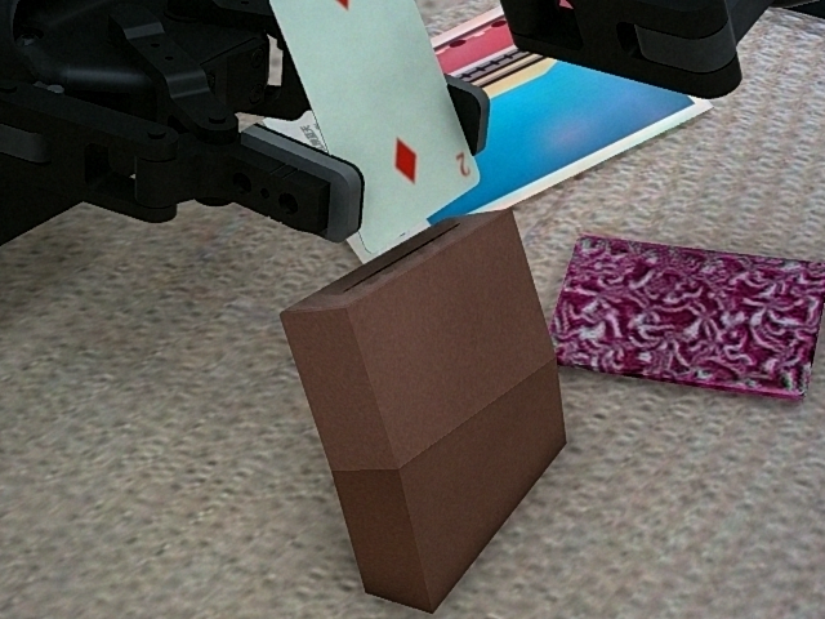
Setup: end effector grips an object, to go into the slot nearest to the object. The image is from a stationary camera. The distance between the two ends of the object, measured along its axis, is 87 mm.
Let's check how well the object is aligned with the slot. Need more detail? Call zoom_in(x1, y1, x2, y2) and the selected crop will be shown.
zoom_in(150, 0, 650, 500)
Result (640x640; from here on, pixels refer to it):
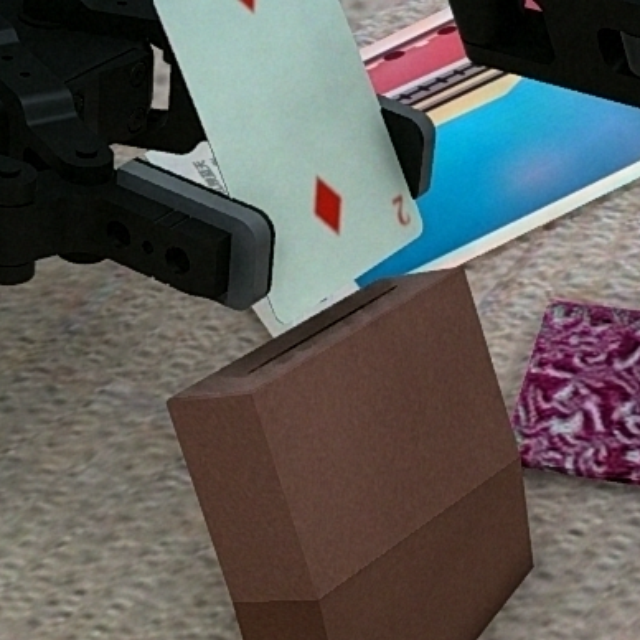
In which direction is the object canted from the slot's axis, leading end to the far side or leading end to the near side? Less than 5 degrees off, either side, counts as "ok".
ok
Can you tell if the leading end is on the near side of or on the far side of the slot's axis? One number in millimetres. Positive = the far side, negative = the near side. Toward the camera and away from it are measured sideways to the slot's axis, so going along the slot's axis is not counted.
-10.6
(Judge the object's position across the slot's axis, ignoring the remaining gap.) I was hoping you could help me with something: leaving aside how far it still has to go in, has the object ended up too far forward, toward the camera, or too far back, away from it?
forward
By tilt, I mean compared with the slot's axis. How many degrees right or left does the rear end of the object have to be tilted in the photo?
4° right.
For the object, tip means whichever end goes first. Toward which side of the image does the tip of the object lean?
Right
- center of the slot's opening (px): (324, 328)
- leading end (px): (355, 278)
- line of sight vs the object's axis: 79 degrees
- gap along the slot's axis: 11.0 mm
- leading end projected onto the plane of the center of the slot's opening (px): (370, 324)
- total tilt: 4 degrees
